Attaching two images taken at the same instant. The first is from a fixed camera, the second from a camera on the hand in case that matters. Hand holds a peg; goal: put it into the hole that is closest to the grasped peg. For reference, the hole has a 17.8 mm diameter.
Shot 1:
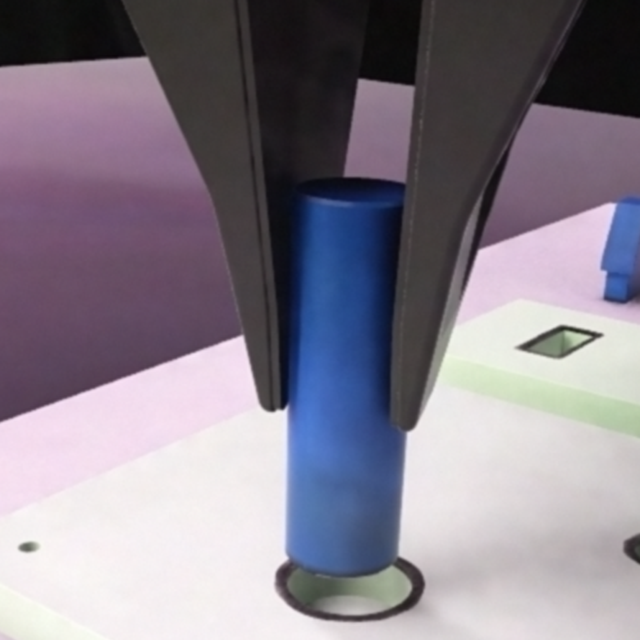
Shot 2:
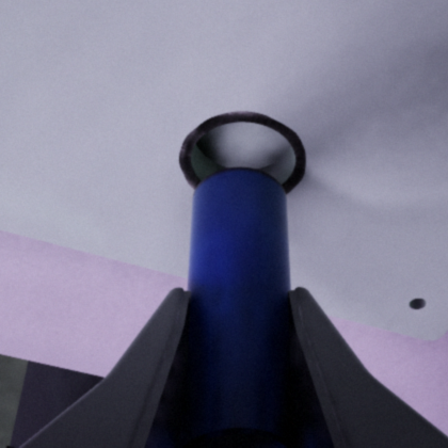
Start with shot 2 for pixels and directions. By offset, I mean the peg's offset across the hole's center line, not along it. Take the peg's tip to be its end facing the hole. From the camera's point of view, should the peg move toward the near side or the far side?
Toward the near side.

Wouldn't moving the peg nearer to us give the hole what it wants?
Yes

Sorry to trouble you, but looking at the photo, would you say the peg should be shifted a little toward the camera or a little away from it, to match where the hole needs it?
toward
